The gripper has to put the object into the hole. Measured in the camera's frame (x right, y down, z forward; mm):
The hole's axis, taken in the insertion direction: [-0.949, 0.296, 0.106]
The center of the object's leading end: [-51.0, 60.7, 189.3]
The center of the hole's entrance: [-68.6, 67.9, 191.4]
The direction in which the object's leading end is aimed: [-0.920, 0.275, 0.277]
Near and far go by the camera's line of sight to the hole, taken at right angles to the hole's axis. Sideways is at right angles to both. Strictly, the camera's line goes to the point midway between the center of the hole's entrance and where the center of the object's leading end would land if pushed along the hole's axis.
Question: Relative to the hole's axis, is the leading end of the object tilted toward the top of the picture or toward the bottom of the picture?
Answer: up
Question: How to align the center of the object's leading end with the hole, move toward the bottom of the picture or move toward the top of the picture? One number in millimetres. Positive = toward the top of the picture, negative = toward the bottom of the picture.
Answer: -1.6
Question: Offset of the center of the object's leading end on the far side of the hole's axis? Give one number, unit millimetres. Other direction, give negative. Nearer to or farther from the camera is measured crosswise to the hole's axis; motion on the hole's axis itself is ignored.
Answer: -0.5
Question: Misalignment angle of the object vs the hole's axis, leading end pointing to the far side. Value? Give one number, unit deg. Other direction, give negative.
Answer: 10
